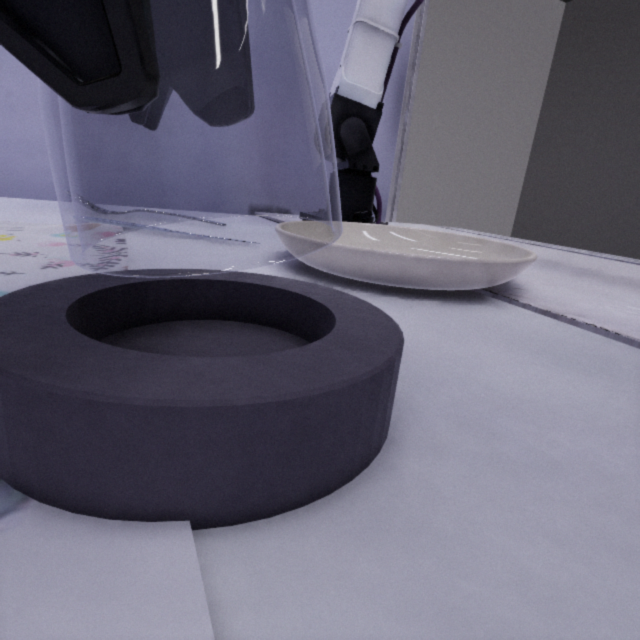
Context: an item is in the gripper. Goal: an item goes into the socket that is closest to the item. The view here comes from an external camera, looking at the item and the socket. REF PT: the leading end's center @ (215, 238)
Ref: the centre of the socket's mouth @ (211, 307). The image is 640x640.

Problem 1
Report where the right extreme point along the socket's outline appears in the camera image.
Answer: (331, 311)
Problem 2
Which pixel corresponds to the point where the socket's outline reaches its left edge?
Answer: (72, 303)
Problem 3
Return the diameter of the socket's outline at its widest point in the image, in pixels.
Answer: 270 px
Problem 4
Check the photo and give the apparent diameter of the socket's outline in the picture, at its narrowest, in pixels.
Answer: 77 px
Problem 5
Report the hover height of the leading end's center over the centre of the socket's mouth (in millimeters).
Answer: 18.2 mm
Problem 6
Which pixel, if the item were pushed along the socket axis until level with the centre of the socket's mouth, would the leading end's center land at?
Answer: (213, 309)
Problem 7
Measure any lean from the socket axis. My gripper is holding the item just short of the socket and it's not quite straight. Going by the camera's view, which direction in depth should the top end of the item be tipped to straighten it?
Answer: Away from the camera
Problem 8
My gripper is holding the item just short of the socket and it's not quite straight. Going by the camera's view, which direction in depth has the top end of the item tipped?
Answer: Toward the camera
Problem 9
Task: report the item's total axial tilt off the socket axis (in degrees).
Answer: 11°
